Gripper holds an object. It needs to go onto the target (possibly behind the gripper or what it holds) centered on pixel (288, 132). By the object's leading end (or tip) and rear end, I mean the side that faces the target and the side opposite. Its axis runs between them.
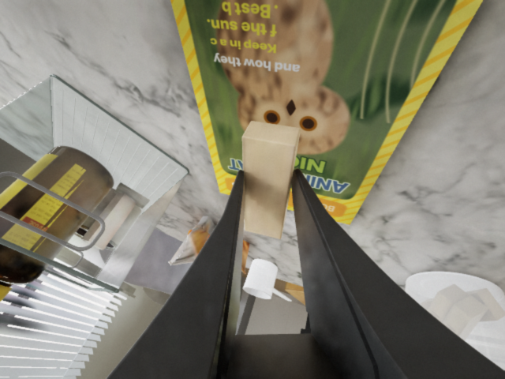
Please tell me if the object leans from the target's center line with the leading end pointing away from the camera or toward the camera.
Away
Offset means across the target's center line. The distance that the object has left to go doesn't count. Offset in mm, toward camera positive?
-5.8 mm
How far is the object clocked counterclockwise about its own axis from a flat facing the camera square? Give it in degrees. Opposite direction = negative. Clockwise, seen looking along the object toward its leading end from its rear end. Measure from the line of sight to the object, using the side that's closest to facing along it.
10
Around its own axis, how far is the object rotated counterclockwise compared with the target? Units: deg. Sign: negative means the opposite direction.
0
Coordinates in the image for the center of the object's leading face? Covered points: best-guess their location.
[270, 179]
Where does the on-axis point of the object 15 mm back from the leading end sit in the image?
[264, 196]
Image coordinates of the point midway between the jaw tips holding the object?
[266, 172]
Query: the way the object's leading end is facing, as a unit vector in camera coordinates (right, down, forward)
[0.27, -0.68, 0.68]
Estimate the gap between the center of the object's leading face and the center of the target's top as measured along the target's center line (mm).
37.0 mm
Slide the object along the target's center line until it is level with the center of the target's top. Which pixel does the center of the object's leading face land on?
[285, 138]
